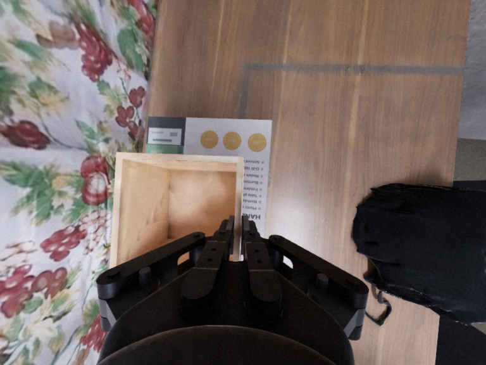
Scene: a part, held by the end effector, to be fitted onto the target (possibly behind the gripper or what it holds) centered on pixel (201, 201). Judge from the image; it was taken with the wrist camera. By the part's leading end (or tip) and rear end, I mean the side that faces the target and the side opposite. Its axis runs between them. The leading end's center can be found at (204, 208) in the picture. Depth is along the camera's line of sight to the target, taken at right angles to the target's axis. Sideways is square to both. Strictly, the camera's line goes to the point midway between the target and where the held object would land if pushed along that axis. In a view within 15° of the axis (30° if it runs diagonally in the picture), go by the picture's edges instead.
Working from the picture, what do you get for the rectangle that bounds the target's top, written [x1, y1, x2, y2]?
[135, 115, 272, 294]
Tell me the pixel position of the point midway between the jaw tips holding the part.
(238, 226)
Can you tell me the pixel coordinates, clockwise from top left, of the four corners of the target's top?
(147, 115), (272, 119), (260, 294), (135, 277)
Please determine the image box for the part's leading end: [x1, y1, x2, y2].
[163, 165, 244, 251]
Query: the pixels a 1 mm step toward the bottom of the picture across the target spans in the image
0.6
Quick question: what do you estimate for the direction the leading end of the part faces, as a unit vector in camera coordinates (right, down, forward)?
[0.01, 0.02, 1.00]
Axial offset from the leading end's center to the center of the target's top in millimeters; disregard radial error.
Can't tell exactly at this size: roughly 12 to 39 mm. A closer look would help.
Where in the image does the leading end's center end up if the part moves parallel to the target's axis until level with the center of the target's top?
(210, 205)
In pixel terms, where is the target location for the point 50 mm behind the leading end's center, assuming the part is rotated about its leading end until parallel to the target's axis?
(188, 214)
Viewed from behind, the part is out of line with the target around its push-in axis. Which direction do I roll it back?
Clockwise
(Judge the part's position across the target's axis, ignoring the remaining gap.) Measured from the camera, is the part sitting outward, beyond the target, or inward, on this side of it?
Inward
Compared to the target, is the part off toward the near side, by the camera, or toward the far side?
Toward the near side, 11.2 mm.
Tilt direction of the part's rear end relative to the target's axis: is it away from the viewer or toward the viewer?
toward
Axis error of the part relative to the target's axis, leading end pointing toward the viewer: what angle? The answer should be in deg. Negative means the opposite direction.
-4
